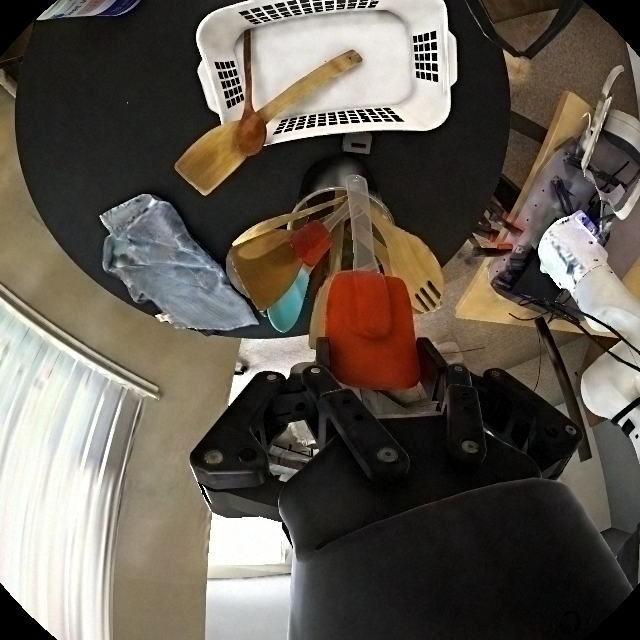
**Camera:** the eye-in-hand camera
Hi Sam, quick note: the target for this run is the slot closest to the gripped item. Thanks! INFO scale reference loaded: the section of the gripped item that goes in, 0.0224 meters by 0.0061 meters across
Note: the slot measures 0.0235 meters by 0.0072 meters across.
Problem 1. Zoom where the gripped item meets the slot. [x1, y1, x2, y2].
[290, 110, 390, 210]
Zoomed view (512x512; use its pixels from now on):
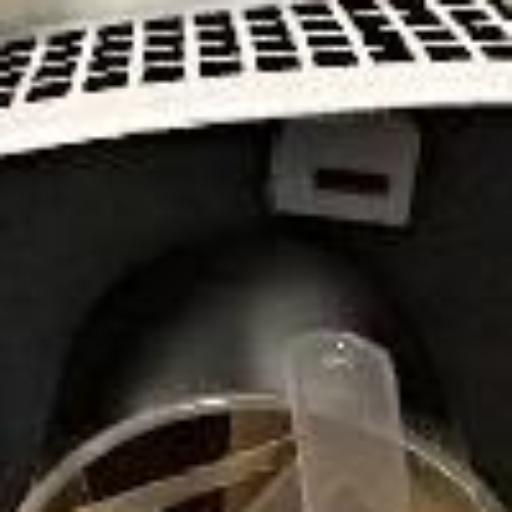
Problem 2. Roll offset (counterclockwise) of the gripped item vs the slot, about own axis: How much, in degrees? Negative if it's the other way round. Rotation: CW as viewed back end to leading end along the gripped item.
0
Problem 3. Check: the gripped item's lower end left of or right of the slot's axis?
left
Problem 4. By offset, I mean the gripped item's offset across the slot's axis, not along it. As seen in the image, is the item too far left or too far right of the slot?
Too far left
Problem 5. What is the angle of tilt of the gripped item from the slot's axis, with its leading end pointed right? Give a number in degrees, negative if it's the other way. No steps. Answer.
2
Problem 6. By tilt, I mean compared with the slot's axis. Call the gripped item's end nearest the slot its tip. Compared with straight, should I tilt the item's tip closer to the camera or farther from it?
Farther from the camera.
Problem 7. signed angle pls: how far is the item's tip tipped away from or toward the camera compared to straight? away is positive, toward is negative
-3°
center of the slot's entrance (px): (351, 182)
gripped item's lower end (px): (333, 338)
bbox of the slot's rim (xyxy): [312, 168, 389, 196]
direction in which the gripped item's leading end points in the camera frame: [0.04, -0.80, 0.59]
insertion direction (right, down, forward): [0.02, -0.77, 0.64]
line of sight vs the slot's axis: 16°
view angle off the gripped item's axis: 25°
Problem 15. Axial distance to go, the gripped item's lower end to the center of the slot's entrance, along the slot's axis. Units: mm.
Can't tell exactly at this size: probably 115 to 163 mm. A closer look would help.
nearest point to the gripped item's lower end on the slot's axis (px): (405, 335)
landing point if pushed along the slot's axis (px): (297, 184)
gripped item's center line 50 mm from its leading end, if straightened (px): (353, 429)
